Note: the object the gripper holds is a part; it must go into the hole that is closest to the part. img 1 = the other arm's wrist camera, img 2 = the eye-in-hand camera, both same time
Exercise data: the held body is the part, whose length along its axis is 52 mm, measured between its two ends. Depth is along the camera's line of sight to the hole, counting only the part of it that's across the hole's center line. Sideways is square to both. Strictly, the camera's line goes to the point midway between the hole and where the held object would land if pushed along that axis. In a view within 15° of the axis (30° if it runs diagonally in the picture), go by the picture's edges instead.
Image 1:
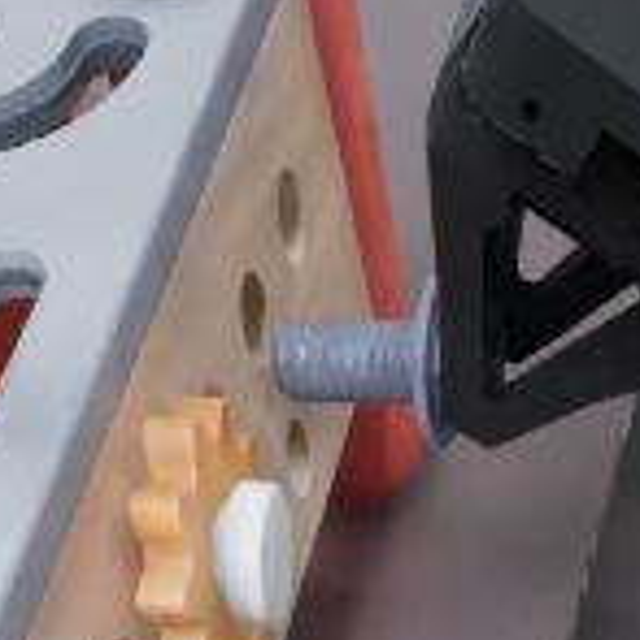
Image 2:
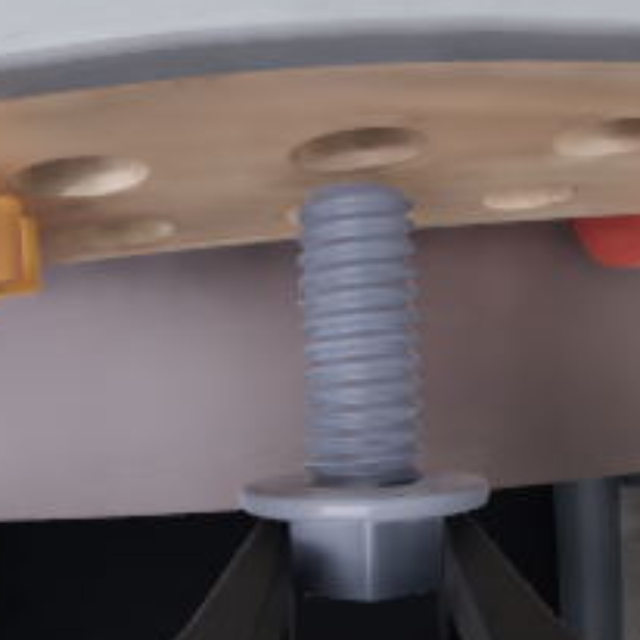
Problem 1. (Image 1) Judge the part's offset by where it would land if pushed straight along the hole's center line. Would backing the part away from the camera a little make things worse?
Yes
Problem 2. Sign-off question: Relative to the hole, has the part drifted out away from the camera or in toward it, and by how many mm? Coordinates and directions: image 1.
Out away from the camera, 6.0 mm
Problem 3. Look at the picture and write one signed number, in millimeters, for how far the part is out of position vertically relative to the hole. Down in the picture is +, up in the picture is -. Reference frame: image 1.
+7.7 mm
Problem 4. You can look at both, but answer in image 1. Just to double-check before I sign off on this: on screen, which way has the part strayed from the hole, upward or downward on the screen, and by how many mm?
Downward, 7.7 mm
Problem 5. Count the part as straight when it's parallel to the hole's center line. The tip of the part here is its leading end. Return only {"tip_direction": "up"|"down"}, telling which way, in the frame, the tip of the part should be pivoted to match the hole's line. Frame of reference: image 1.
{"tip_direction": "down"}
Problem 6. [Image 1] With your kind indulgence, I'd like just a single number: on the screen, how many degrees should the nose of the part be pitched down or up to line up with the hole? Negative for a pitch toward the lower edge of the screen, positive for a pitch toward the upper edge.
-3°
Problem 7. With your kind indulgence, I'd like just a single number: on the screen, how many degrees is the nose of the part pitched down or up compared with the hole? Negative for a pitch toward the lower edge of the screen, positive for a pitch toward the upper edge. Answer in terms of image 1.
+3°
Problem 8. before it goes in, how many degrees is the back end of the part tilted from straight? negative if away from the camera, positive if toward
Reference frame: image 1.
+4°
